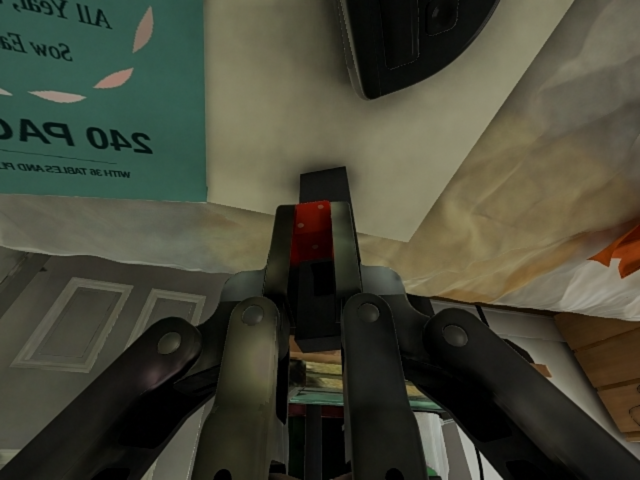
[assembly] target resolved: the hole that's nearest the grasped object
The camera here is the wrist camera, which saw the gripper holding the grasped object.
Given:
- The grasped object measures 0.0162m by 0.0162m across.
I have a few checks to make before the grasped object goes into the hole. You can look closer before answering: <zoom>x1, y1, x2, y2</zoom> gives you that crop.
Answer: <zoom>280, 200, 400, 320</zoom>
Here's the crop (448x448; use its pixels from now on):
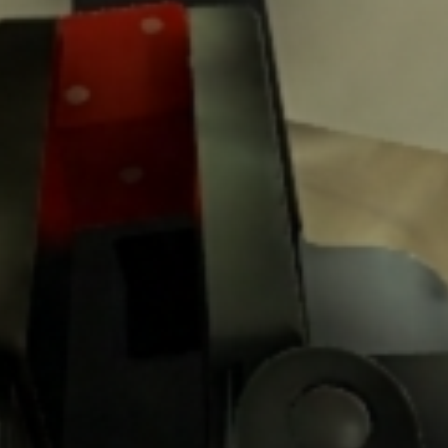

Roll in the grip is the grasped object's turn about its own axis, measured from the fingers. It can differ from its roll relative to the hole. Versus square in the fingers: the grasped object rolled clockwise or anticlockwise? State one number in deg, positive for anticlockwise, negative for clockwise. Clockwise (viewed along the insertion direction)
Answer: 8

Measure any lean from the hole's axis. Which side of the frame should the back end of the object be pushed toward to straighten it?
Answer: Left

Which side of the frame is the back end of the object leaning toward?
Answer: Right

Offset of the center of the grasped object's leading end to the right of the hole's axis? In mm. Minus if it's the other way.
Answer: -2.3

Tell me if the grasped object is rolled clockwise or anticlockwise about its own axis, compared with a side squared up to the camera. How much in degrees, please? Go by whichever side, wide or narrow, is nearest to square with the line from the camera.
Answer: 4 deg anticlockwise

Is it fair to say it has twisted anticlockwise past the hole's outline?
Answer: Yes

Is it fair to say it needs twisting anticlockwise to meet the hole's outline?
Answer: No

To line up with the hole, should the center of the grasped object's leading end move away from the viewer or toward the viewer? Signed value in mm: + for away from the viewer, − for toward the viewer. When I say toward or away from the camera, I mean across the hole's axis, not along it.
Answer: -1.9

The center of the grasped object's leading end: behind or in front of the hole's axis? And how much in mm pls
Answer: 1.9 mm behind

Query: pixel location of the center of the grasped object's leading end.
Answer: (124, 167)

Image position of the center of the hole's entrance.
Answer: (182, 287)

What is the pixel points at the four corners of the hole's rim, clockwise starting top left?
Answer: (110, 238), (249, 219), (263, 343), (110, 361)

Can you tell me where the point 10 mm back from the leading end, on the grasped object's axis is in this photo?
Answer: (119, 103)

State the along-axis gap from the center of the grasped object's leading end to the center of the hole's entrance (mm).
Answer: 22.1

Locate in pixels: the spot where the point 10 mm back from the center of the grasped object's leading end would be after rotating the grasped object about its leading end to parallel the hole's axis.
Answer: (104, 104)

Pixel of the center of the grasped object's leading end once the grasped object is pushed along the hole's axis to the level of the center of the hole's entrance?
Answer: (161, 281)

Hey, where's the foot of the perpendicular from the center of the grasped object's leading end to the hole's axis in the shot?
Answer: (149, 174)
